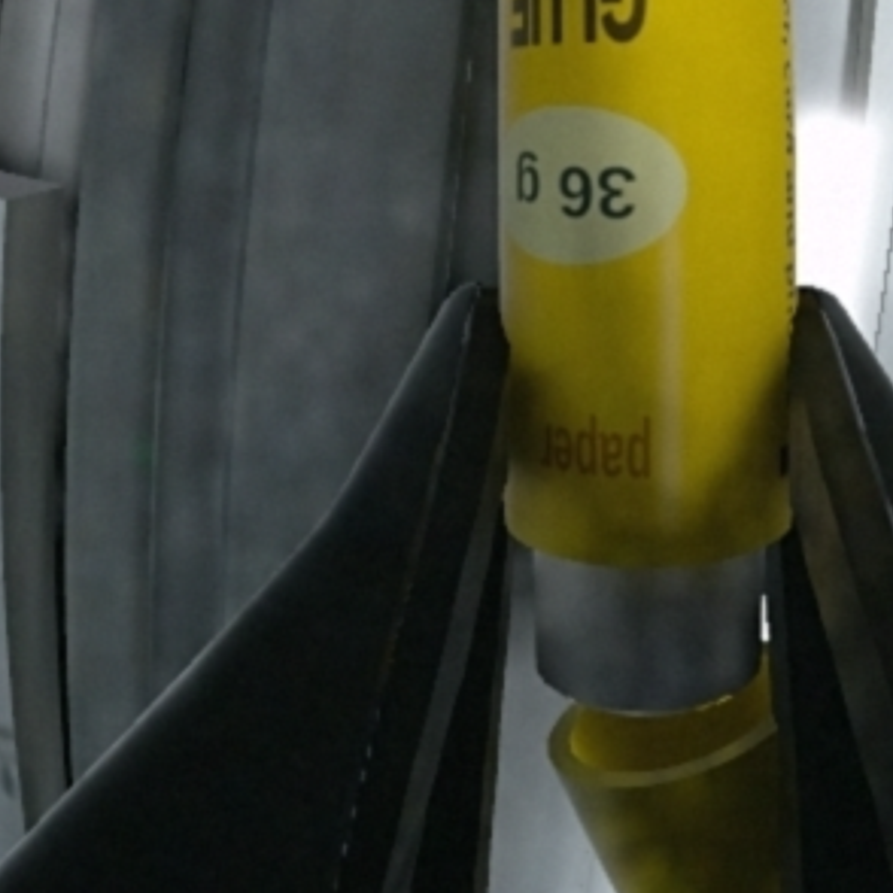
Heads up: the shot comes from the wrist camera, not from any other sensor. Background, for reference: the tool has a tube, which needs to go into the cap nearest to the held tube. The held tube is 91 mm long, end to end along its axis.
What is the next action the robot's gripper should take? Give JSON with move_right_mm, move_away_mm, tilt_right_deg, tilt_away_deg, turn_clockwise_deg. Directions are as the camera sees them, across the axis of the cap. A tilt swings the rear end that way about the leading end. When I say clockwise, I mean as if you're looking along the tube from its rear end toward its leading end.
{"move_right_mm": 1.0, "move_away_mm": 5.3, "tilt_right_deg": -19, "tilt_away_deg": 2, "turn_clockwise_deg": 0}
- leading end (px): (648, 670)
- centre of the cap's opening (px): (677, 708)
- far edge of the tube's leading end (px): (631, 626)
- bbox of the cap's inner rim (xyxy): [569, 650, 786, 772]
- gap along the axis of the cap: 7.9 mm
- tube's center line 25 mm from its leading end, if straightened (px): (550, 430)
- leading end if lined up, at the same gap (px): (649, 643)
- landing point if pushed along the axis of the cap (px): (677, 736)
